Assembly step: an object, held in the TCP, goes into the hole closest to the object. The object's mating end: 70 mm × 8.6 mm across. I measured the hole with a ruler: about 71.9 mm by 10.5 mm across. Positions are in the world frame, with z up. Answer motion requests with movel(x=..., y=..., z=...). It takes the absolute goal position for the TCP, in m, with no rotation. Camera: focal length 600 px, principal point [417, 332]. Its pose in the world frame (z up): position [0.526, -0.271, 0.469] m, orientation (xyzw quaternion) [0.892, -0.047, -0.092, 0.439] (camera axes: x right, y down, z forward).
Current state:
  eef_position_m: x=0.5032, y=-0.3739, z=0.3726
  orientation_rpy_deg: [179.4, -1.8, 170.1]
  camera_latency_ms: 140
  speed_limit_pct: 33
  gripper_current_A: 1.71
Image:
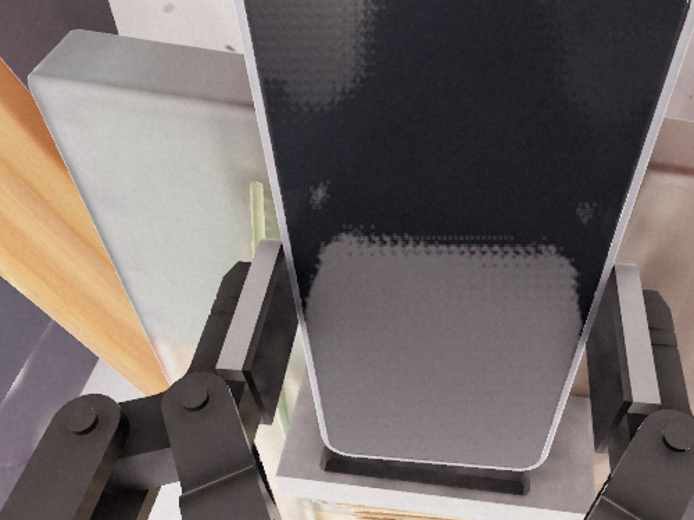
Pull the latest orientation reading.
[179.4, -1.8, 170.1]

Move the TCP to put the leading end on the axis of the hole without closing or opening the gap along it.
movel(x=0.5013, y=-0.3735, z=0.3723)

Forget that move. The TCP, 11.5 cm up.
movel(x=0.5032, y=-0.3739, z=0.4876)
